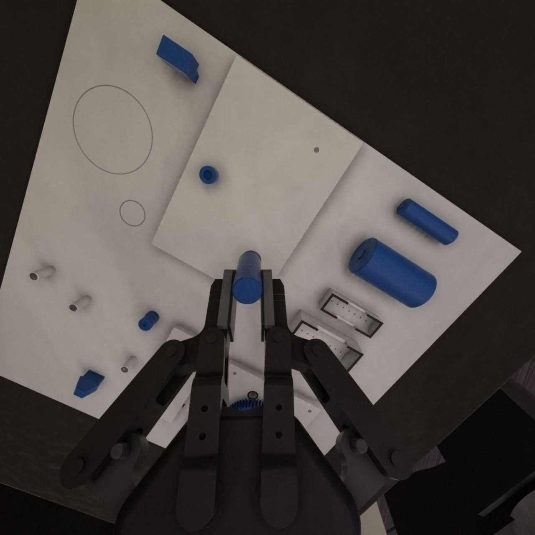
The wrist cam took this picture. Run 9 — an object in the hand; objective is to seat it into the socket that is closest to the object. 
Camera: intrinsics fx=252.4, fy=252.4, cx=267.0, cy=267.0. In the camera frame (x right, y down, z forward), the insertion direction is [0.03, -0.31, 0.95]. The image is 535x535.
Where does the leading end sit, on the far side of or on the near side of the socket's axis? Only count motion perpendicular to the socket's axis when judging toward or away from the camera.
Near side

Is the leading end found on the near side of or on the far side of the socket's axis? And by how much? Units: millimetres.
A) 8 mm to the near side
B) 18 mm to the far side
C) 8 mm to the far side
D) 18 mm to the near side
A
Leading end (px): [249, 262]
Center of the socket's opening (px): [251, 260]
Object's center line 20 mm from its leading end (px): [248, 272]
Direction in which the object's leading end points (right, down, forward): [-0.04, -0.33, 0.94]

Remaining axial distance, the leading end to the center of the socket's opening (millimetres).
Can't tell exactly from this far: about 24 to 47 mm. A closer look would help.
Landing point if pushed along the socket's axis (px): [253, 251]
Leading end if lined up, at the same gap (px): [247, 272]
